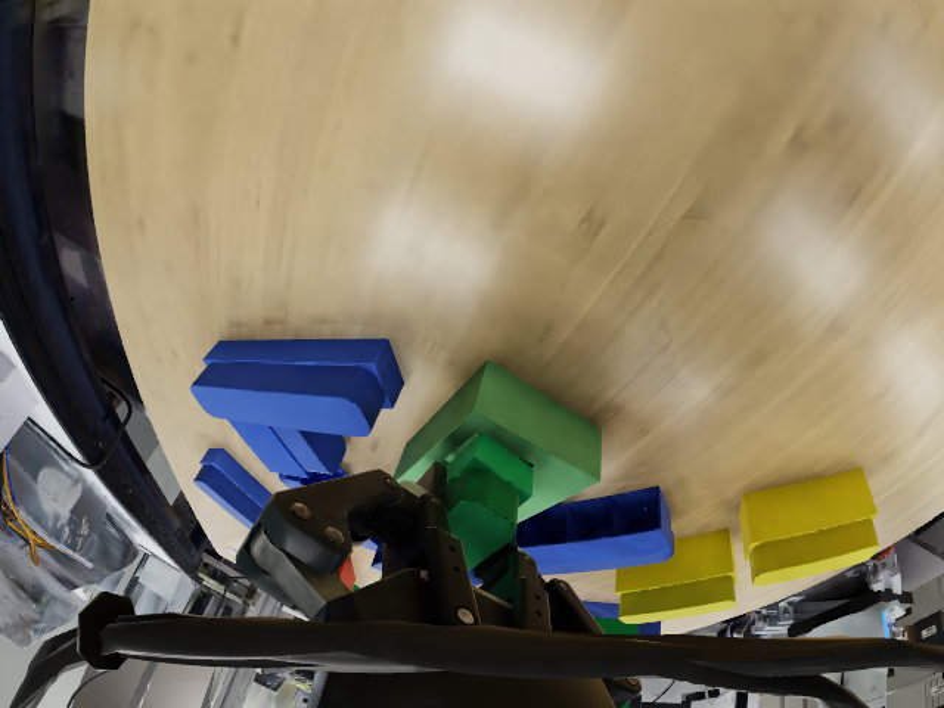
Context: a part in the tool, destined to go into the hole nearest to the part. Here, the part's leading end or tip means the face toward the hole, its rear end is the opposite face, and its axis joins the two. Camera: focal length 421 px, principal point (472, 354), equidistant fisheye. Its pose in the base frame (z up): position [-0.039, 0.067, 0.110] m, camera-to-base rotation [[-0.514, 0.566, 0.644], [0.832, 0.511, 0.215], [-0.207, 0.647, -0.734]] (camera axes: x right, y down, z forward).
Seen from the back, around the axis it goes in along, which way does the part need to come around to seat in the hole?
Counterclockwise
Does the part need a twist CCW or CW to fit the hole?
It needs a 2° twist CCW.
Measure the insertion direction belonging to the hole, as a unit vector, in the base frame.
[0.00, 0.00, -1.00]
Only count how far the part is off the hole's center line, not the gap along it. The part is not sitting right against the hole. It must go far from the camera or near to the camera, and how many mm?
Far from the camera, by 6.5 mm.
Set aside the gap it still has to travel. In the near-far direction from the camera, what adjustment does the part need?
Move it farther from the camera.
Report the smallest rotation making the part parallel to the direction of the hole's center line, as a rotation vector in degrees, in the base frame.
[-7, 18, 0]
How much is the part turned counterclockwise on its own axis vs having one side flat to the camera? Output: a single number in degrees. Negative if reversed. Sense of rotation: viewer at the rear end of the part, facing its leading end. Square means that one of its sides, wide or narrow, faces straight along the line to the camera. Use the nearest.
-27
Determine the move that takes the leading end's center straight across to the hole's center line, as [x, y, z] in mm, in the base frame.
[5.9, 2.6, 0.0]
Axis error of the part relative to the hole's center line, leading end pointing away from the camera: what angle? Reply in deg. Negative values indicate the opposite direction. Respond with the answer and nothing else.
+19
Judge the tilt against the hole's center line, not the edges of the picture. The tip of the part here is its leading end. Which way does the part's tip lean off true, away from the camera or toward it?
Away
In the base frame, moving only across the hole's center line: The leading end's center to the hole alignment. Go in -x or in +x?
+x
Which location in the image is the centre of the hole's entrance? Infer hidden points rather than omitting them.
(469, 475)
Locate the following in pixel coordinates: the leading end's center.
(466, 489)
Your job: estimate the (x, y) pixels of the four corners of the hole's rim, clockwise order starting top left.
(414, 483), (475, 433), (535, 465), (465, 507)
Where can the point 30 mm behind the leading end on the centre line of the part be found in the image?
(455, 533)
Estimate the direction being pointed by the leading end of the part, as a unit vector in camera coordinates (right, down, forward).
[0.15, -0.38, 0.92]
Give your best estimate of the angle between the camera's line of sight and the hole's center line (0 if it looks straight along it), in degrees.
59°
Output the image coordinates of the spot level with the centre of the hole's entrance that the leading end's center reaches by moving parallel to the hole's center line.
(471, 469)
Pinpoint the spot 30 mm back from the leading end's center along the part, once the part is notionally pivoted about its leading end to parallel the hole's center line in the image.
(451, 544)
